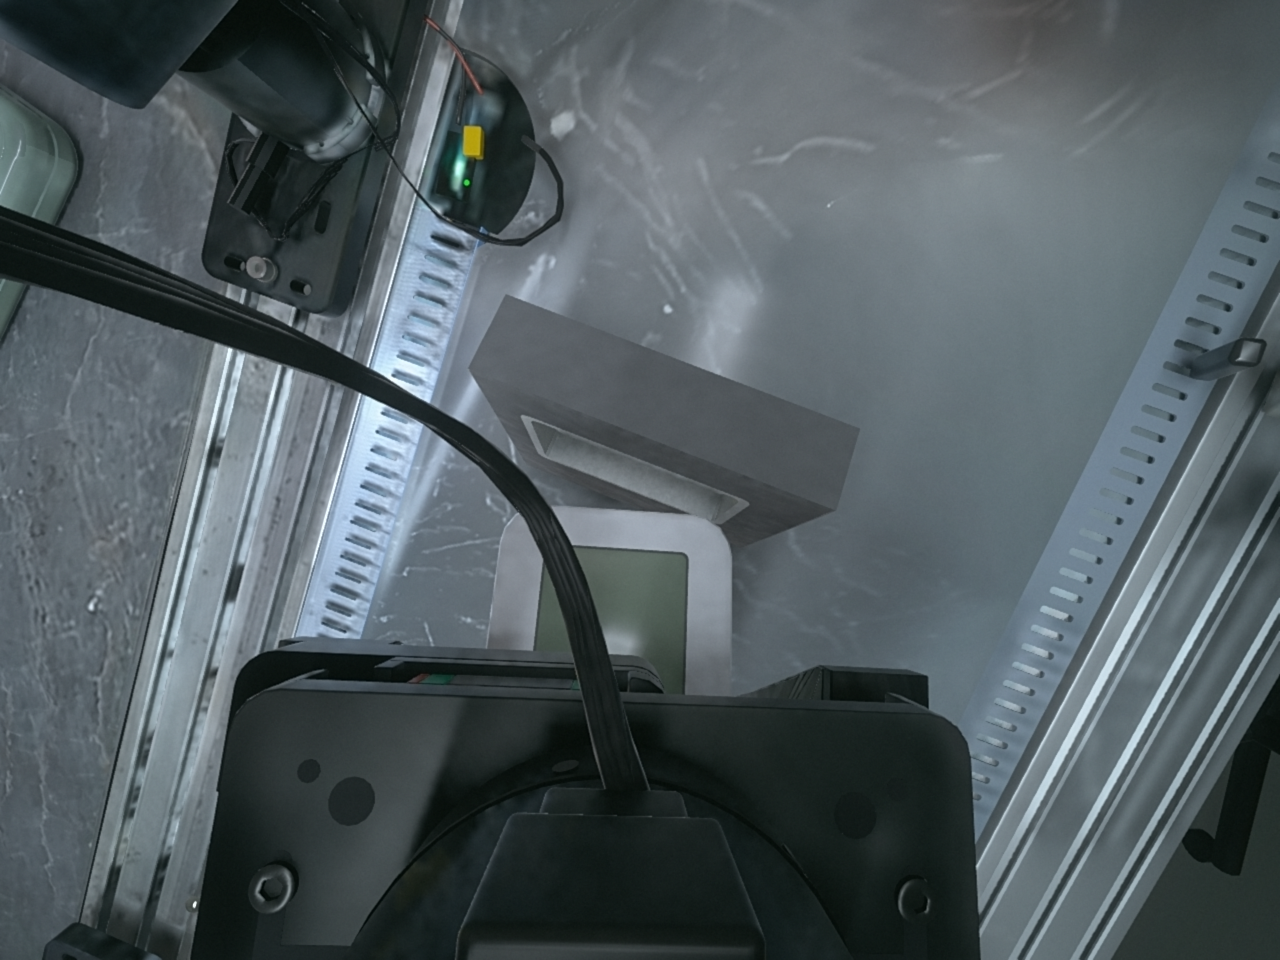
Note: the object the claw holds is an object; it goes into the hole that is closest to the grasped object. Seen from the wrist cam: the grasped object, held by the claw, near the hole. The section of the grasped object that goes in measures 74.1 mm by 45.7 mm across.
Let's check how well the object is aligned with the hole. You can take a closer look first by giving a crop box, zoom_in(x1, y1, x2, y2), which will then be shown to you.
zoom_in(370, 350, 800, 780)
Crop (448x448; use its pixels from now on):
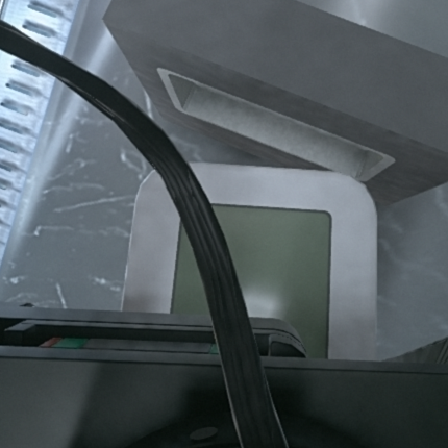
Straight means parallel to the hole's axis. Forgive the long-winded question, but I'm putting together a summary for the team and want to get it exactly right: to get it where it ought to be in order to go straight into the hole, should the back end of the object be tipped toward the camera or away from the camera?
Away
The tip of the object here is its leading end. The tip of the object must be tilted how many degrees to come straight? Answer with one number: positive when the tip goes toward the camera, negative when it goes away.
+4°
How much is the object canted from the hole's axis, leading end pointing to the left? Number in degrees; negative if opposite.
17
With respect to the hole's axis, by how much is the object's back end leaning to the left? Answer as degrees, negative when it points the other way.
-17
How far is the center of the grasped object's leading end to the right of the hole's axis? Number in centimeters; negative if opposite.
0.2
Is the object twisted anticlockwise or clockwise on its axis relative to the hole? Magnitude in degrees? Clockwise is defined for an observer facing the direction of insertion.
0°
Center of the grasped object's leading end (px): (258, 179)
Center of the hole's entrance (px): (272, 131)
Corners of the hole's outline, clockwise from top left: (166, 71), (386, 156), (357, 178), (183, 111)
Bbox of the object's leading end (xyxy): [163, 158, 355, 196]
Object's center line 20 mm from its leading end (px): (254, 237)
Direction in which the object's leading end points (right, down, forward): [0.05, -0.96, 0.29]
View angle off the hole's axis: 76°
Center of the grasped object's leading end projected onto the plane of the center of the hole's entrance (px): (277, 133)
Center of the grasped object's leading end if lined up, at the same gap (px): (253, 177)
